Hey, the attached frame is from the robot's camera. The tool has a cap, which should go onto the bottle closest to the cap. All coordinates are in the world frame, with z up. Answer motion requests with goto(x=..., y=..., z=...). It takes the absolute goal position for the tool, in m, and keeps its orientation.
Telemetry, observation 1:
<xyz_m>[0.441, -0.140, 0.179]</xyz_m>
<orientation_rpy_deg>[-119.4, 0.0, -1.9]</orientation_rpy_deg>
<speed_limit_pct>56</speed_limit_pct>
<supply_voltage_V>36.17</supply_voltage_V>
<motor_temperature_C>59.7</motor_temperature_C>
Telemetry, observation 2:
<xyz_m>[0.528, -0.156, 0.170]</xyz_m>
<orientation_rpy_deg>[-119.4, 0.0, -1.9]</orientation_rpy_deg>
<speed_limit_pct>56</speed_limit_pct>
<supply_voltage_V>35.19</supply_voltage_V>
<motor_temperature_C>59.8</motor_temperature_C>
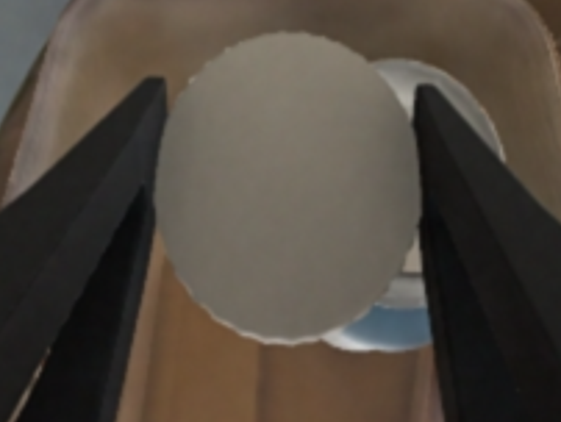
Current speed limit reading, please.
56%

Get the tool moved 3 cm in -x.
goto(x=0.498, y=-0.156, z=0.170)
